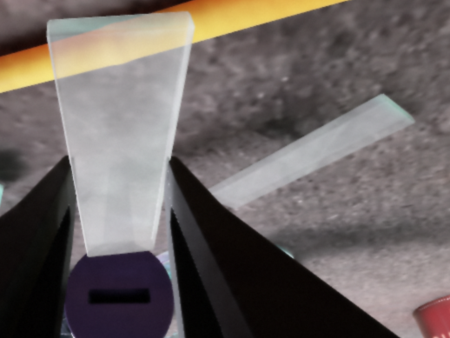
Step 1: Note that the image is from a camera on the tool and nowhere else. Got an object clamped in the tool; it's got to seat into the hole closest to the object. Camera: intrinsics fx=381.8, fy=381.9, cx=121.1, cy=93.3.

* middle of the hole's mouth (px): (119, 296)
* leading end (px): (120, 248)
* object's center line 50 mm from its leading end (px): (120, 192)
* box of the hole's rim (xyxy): [87, 288, 150, 303]
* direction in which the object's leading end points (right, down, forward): [0.00, 0.66, 0.75]
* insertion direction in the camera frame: [-0.01, 0.67, 0.74]
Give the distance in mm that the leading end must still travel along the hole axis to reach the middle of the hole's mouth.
Unclear when looking along the axis: probably 23 to 44 mm. A look from the side would settle it.
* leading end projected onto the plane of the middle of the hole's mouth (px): (119, 274)
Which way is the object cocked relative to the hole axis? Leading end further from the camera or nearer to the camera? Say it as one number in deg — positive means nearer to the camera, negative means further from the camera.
0
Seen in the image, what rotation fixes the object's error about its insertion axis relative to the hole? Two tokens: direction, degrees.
clockwise 5
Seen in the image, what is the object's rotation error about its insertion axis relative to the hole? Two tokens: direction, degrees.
anticlockwise 5
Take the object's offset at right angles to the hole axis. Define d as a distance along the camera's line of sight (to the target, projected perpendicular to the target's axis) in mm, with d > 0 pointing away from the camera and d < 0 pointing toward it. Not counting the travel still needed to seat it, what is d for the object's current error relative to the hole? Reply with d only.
9.8
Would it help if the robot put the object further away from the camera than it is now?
No
